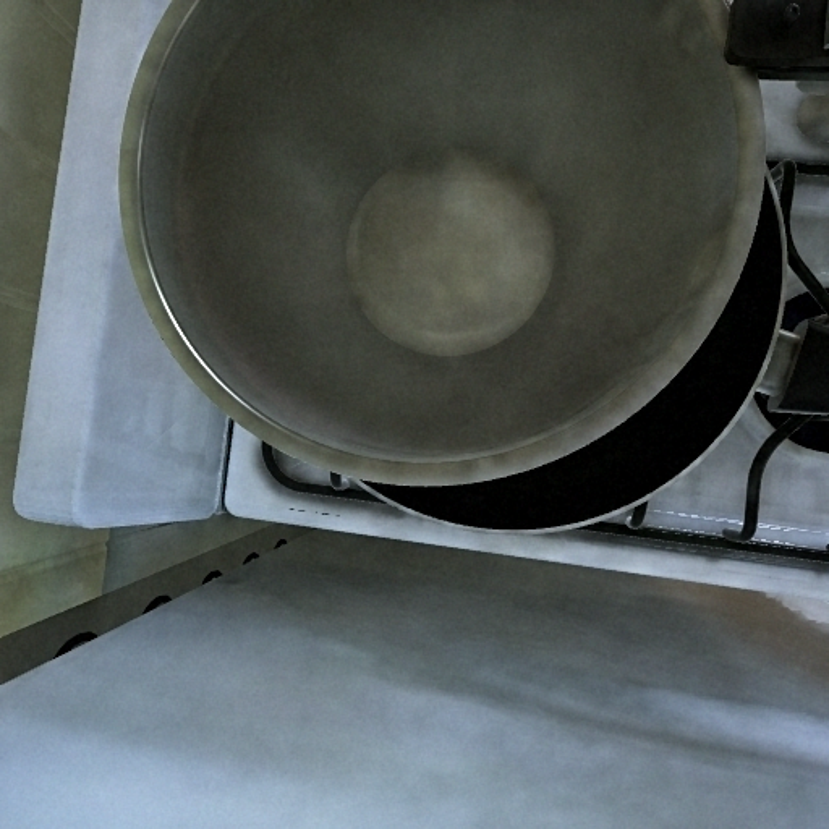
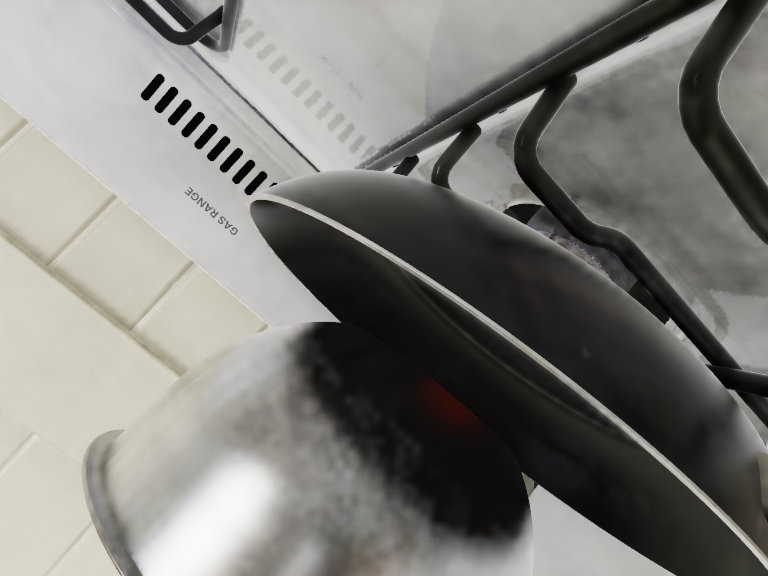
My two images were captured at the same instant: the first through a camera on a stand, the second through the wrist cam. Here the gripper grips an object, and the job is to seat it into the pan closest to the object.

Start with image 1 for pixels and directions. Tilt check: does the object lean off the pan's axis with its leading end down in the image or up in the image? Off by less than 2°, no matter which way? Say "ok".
ok
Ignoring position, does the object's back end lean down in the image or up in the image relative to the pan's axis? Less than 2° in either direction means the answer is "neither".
neither
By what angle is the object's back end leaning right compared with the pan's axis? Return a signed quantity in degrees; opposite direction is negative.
-1
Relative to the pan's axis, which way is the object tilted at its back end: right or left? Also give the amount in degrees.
Left, 1°
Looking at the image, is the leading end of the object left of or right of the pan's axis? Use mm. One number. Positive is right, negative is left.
-29.9
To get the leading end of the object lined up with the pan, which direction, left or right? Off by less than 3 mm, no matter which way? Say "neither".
Right
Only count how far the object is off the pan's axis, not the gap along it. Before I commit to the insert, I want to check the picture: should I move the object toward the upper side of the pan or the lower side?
Move it toward the lower side in the picture.
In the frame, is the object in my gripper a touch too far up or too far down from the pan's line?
up
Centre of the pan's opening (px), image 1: (508,269)
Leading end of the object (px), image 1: (448,252)
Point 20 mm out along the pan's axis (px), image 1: (510,258)
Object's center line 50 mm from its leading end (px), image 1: (439,221)
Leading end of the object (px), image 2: (430,390)
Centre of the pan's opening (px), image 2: (469,400)
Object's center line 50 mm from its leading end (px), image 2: (367,469)
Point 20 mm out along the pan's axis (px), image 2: (443,435)
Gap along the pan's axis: 5.3 mm
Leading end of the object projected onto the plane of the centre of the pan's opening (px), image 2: (436,382)
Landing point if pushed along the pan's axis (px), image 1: (449,255)
